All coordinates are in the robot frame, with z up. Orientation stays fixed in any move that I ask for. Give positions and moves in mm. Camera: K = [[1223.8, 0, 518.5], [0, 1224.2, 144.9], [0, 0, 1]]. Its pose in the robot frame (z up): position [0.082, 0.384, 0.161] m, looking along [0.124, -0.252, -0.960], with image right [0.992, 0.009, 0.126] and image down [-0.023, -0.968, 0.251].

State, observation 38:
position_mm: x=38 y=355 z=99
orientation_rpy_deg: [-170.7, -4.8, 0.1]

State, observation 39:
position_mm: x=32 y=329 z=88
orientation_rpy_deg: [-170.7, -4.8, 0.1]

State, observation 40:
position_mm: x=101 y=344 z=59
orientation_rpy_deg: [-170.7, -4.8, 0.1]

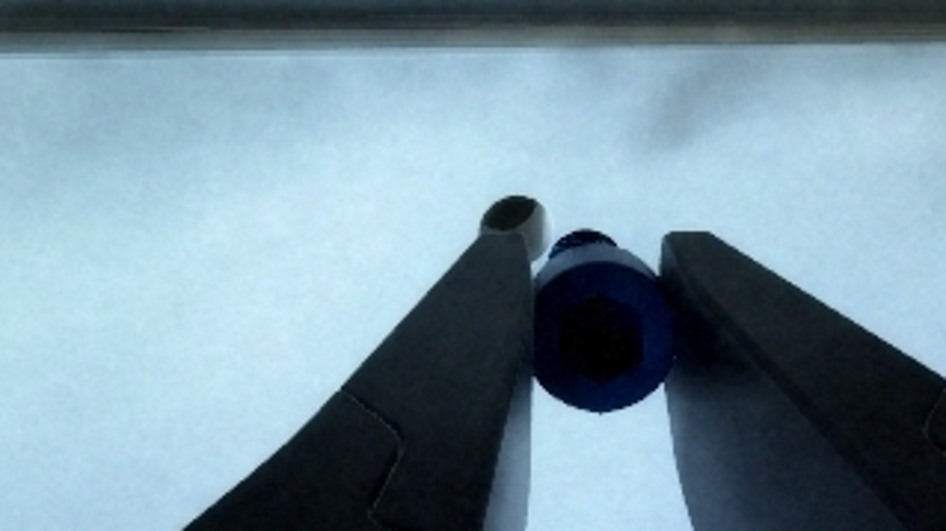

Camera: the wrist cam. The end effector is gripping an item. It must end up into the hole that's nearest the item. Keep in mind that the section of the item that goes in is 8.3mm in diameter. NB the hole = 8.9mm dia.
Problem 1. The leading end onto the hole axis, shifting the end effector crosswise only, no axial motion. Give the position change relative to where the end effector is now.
x=-5 y=-3 z=0
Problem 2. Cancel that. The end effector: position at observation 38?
x=38 y=355 z=99
